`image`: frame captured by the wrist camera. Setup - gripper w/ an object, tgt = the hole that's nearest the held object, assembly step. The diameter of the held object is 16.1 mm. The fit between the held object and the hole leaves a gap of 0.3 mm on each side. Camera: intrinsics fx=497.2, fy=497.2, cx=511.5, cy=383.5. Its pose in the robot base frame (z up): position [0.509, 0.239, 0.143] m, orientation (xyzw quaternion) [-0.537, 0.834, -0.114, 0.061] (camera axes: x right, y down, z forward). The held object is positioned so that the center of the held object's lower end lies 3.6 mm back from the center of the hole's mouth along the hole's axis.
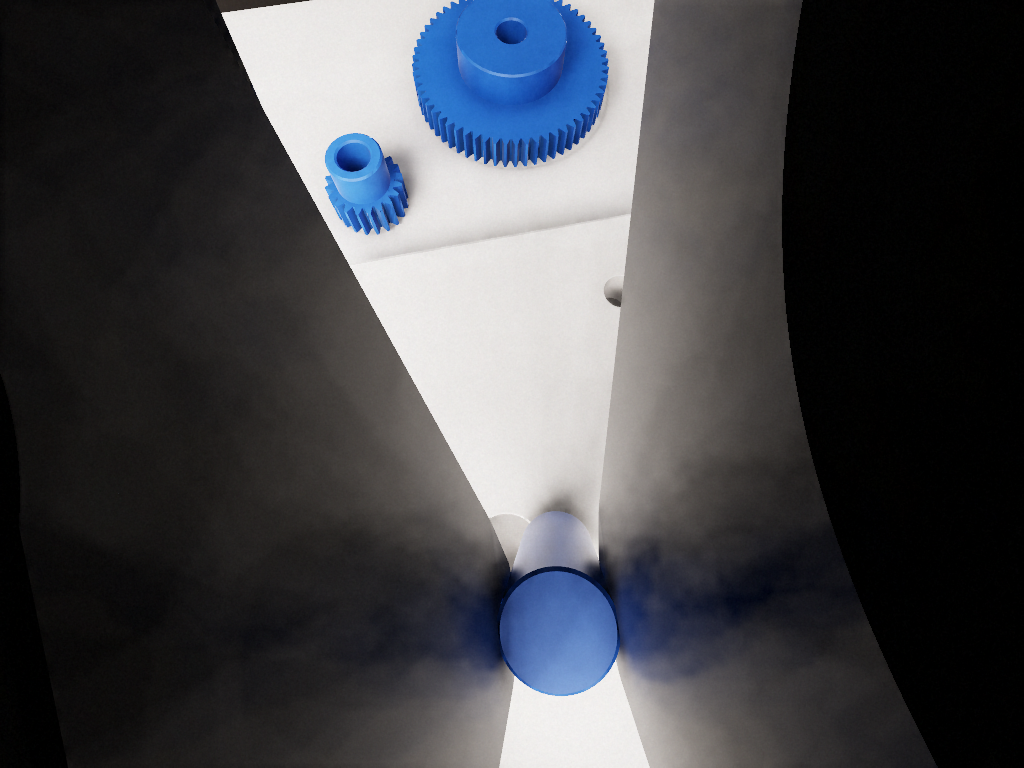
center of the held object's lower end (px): x=556, y=546
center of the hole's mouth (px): x=507, y=550
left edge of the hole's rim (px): x=470, y=550
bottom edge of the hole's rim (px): x=507, y=589
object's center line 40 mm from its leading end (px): x=557, y=606
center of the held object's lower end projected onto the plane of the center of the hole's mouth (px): x=554, y=546
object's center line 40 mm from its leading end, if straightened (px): x=585, y=563
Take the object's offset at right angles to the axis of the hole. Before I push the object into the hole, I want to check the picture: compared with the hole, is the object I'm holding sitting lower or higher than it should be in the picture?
higher
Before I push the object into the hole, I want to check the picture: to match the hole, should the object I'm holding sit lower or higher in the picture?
lower
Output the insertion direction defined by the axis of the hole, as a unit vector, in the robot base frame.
[0.00, 0.00, -1.00]
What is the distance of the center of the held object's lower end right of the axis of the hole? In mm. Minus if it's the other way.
+11.2
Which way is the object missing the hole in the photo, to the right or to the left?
It's missing it to the right.
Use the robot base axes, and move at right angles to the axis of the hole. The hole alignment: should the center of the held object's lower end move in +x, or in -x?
+x
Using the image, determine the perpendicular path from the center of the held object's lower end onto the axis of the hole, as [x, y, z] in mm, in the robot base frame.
[3.7, 10.6, 0.0]
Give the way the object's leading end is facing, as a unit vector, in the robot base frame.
[0.09, -0.16, -0.98]
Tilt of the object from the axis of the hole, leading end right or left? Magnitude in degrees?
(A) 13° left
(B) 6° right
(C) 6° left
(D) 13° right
B
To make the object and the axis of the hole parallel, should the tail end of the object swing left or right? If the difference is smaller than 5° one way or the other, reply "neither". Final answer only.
right
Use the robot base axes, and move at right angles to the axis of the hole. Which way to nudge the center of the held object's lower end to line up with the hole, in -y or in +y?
+y
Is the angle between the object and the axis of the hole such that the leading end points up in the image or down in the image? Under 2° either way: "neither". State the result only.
up
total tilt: 11°
